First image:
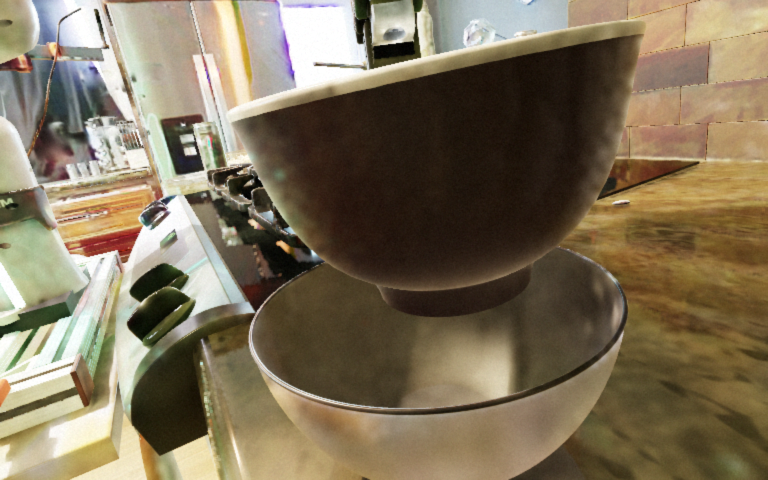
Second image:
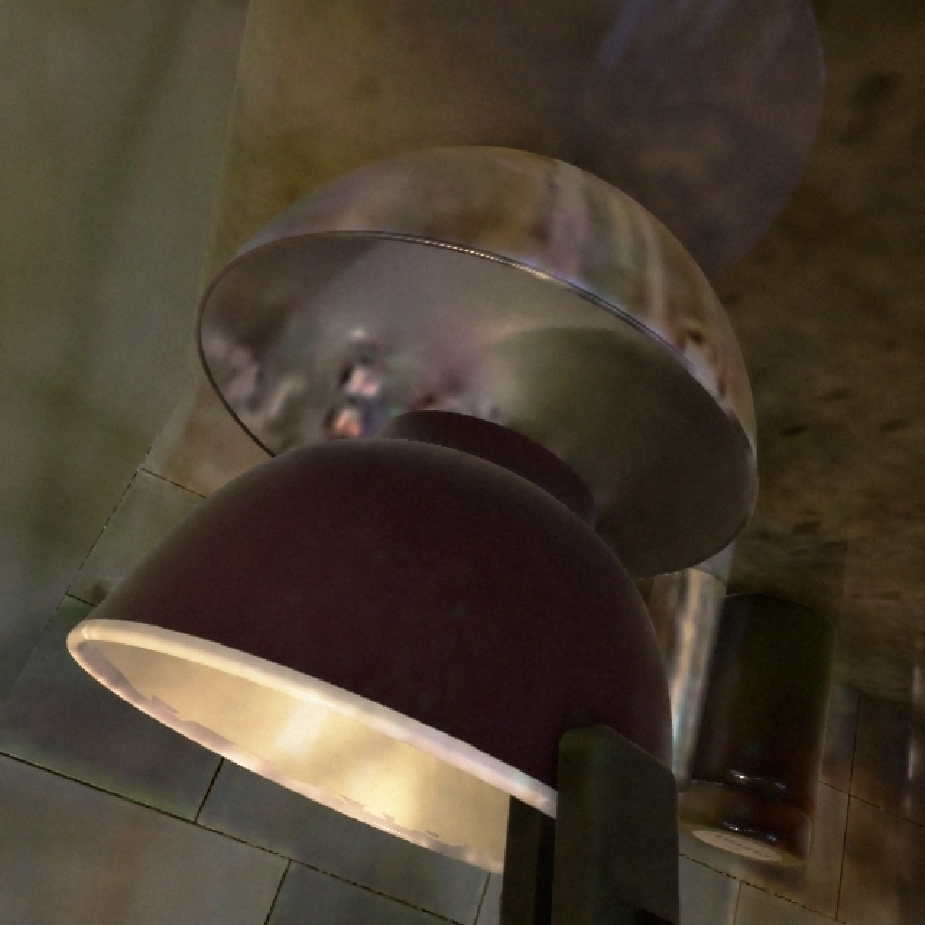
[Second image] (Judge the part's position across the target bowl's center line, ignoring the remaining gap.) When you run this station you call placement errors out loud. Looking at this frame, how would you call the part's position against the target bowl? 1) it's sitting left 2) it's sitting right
2

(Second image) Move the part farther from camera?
No

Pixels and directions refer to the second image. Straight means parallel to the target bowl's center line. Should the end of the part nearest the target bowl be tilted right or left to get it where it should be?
left

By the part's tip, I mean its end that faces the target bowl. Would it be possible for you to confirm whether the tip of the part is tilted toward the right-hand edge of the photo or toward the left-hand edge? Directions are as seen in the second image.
It is tilted toward the right-hand edge.

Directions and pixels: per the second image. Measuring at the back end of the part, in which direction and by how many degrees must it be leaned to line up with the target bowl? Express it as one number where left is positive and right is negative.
-3°
